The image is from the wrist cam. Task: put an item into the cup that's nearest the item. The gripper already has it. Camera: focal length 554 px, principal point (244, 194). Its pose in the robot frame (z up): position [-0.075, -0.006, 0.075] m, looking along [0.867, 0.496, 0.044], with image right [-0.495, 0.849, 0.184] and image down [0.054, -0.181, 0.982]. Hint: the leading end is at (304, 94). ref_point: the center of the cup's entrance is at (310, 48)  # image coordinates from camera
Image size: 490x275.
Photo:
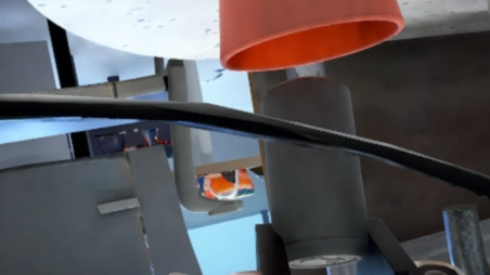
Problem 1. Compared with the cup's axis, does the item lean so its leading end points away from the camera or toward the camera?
Away

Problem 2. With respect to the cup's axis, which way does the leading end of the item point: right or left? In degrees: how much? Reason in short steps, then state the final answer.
Leading end at (304, 94)
50 mm back along its center line: (322, 251)
If it were straight, that would be at (332, 249)
The difference has a component of 9.1 px left
At about 3.32 px/mm, that's 9.1 / 3.32 = 2.7 mm
Its tail end leans asin(2.7 / 50) = 3° that way, so its leading end points right
Answer: 3° right

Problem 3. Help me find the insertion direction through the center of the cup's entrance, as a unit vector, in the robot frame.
[0.00, 0.00, -1.00]

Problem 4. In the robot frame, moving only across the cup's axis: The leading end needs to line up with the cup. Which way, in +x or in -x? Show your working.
Move right ≈ 4.5 mm, along [-0.62, 0.78, 0.00]
Move away from the camera ≈ 0.5 mm, along [0.78, 0.62, 0.00]
x: 4.5 × -0.62 + 0.5 × 0.78 = -2.4 mm
Answer: -x

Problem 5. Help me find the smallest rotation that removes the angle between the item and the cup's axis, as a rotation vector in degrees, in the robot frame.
[-15, 13, 0]
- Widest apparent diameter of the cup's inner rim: 175 px
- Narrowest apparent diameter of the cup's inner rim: 33 px
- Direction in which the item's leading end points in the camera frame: [-0.07, -0.96, 0.28]
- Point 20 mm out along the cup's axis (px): (322, 111)
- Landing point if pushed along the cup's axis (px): (296, 51)
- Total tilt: 20°
